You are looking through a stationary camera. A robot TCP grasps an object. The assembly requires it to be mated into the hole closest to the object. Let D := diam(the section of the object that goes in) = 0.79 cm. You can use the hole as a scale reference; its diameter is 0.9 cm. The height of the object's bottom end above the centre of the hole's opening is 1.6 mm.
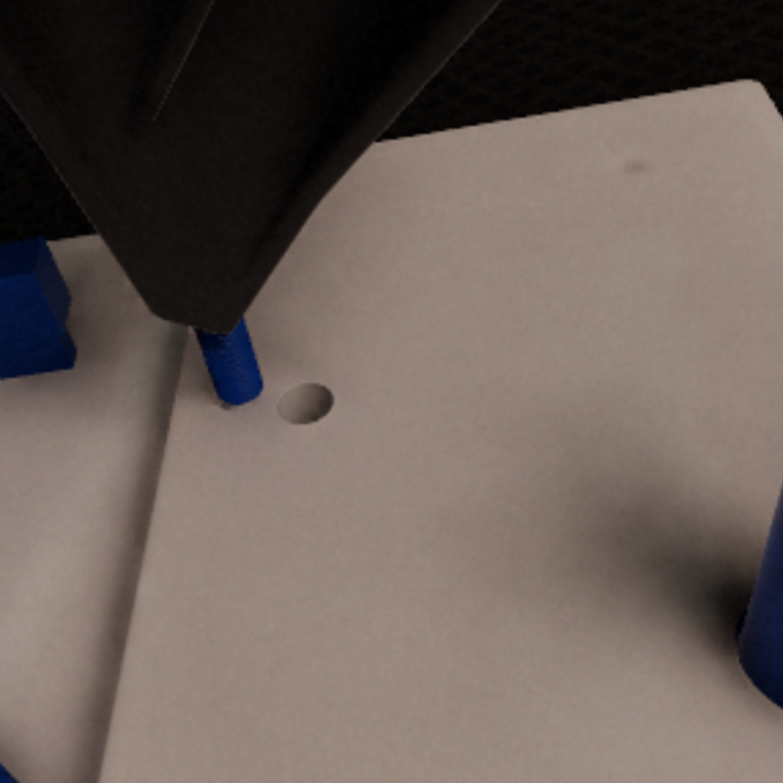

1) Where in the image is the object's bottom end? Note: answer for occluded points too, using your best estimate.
[240, 388]
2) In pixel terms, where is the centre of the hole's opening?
[304, 402]
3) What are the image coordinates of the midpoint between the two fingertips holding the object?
[187, 293]
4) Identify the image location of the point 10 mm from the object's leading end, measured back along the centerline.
[226, 344]
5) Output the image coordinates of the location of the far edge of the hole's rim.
[298, 384]
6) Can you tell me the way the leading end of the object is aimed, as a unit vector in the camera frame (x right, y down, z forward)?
[0.27, 0.69, 0.67]
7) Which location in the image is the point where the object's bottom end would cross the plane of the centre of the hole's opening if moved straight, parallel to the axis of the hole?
[242, 395]
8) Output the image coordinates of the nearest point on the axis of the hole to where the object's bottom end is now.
[302, 395]
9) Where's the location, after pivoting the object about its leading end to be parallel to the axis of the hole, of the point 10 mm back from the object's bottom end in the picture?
[225, 344]
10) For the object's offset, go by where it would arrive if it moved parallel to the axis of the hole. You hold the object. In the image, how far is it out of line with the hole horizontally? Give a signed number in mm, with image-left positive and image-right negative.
+9.4 mm
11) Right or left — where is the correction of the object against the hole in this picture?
Right
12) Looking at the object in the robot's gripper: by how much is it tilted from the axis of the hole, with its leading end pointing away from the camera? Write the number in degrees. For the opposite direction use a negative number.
0
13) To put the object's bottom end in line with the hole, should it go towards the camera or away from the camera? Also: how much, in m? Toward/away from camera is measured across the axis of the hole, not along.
0.0056 m towards
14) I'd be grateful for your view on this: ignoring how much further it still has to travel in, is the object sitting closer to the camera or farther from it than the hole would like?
farther
